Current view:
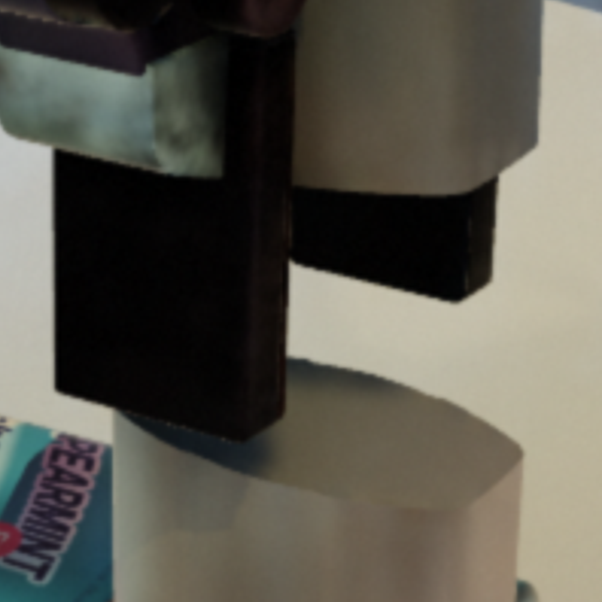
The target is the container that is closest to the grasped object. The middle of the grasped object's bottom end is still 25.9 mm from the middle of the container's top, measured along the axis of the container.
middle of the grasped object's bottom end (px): (293,124)
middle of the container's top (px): (314,424)
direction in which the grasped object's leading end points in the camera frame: [0.00, 0.87, 0.49]
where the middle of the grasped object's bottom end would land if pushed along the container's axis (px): (289,370)

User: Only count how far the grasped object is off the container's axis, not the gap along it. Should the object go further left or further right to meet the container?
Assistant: right

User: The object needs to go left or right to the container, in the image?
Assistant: Right

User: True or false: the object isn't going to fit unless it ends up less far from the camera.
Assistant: True

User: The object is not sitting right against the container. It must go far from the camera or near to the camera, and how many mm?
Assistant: Near to the camera, by 11.3 mm.

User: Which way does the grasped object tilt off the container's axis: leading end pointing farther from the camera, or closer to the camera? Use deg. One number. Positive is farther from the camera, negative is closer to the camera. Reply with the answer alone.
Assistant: -1

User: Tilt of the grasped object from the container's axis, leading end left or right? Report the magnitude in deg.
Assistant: right, 1°
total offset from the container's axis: 11.6 mm
